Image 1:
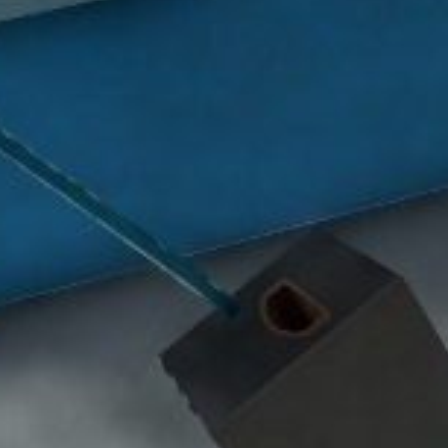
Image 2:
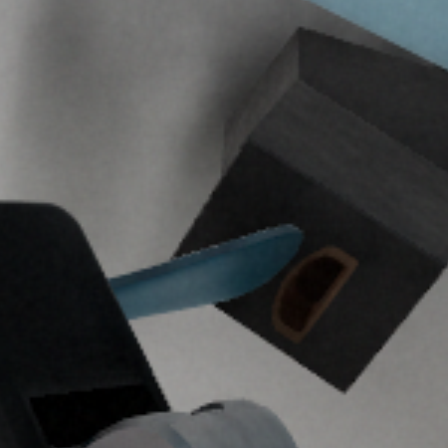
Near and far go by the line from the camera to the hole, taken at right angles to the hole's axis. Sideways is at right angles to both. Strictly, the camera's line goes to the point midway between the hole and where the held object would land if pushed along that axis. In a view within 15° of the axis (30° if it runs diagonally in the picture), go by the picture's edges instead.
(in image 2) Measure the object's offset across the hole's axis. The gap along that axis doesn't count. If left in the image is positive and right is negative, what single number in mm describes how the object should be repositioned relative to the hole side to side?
-5.8 mm
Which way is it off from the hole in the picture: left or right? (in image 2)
Left
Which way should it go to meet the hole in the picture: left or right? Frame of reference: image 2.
Right
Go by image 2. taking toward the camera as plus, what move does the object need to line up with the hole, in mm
-6.4 mm
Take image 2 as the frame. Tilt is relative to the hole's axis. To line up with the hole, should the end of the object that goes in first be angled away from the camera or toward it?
toward
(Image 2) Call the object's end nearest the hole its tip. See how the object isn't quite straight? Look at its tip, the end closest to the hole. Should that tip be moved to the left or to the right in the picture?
Left
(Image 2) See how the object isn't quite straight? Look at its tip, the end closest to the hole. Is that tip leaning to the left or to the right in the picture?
Right
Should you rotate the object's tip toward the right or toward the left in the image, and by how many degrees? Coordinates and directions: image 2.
Toward the left, 17°
